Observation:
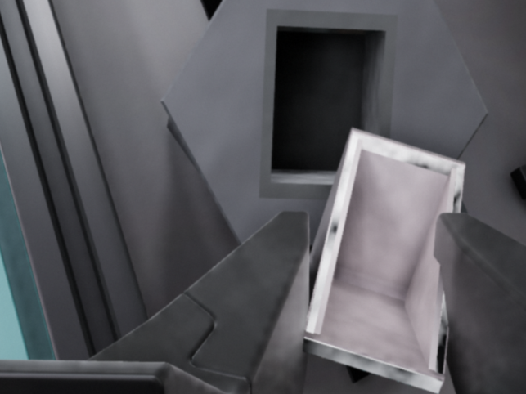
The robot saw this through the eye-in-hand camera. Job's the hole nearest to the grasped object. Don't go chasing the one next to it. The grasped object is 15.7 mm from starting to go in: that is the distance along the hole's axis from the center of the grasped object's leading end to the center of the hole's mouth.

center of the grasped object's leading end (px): [380, 222]
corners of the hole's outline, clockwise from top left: [277, 25], [385, 30], [376, 185], [270, 182]
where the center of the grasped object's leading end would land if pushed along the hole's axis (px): [361, 204]
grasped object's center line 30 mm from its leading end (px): [402, 275]
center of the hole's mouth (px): [327, 107]
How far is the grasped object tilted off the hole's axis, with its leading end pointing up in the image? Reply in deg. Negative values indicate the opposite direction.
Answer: 0
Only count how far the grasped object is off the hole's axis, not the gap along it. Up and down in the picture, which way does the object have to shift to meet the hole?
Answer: Up
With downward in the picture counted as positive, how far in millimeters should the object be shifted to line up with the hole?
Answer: -17.9 mm
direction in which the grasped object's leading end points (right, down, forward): [0.06, -0.14, 0.99]
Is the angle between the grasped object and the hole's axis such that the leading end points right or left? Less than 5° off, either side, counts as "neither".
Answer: right
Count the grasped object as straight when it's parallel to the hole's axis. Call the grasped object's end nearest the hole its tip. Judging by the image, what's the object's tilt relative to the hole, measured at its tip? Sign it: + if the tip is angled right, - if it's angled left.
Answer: 7°
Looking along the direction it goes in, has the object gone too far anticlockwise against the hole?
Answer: No
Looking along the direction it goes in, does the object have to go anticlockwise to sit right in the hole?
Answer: Yes
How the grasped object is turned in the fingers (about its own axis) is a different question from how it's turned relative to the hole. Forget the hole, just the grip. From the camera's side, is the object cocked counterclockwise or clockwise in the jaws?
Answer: clockwise
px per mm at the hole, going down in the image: 5.6
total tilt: 7°
